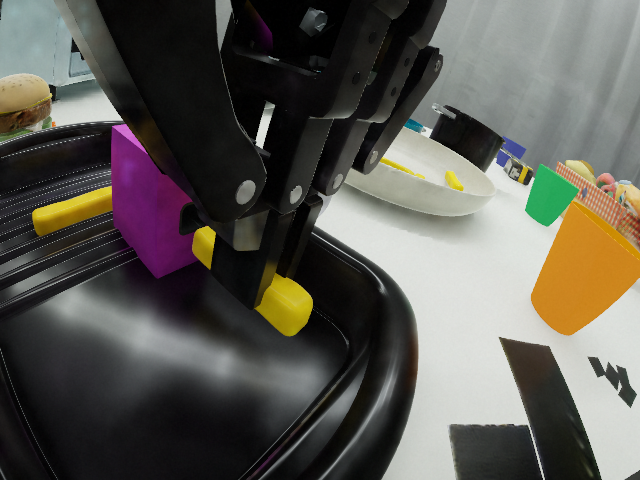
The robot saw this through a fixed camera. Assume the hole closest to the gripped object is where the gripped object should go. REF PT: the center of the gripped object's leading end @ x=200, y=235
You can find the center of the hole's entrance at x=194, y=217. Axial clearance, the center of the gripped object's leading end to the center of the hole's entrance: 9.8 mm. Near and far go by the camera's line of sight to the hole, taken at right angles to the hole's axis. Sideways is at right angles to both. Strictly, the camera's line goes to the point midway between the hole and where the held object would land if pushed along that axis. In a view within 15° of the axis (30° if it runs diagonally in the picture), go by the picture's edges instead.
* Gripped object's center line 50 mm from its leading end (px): x=297, y=313
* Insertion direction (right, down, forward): [-0.78, -0.51, 0.35]
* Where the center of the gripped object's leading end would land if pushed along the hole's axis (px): x=186, y=223
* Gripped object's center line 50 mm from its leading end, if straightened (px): x=296, y=313
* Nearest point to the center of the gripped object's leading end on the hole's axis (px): x=208, y=228
